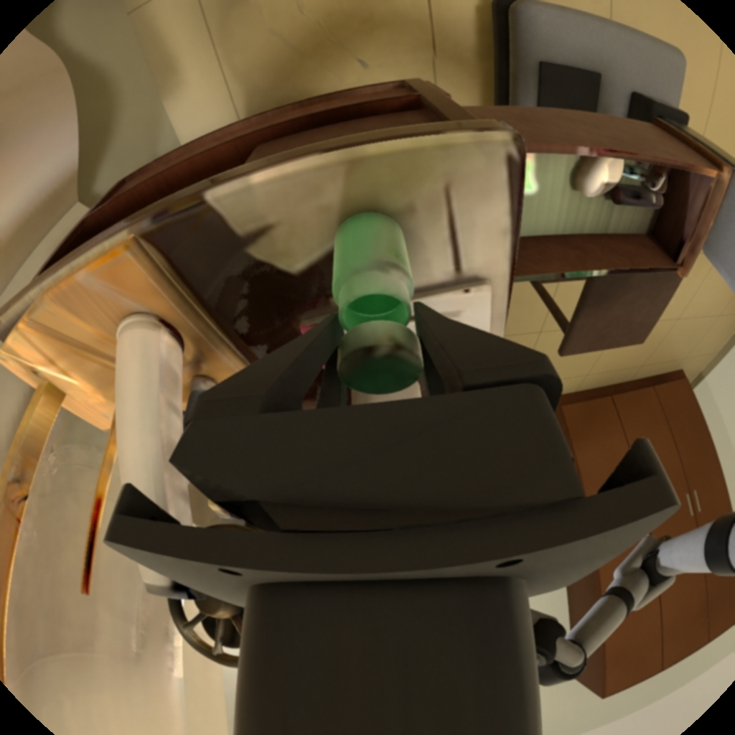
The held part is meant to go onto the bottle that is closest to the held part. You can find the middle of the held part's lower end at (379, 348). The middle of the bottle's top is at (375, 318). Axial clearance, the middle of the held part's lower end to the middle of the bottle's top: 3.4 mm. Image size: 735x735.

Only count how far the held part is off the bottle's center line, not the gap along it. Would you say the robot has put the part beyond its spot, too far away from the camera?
Yes

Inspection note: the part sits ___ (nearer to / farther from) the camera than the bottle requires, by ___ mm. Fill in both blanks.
Farther from, 12.5 mm

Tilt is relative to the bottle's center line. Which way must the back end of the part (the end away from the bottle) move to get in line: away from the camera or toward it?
Away from the camera

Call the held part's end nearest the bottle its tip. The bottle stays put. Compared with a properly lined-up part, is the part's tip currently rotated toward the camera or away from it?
The tip is rotated 2.7° away from the camera.

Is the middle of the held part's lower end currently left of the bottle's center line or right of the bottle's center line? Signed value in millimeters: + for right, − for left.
0.5

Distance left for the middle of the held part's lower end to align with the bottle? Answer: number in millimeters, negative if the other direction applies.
0.5
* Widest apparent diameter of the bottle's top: 74 px
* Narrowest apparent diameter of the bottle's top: 50 px
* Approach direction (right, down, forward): [-0.04, -0.83, 0.56]
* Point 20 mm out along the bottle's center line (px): (379, 367)
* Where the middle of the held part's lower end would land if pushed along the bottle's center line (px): (378, 340)
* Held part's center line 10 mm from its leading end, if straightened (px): (381, 371)
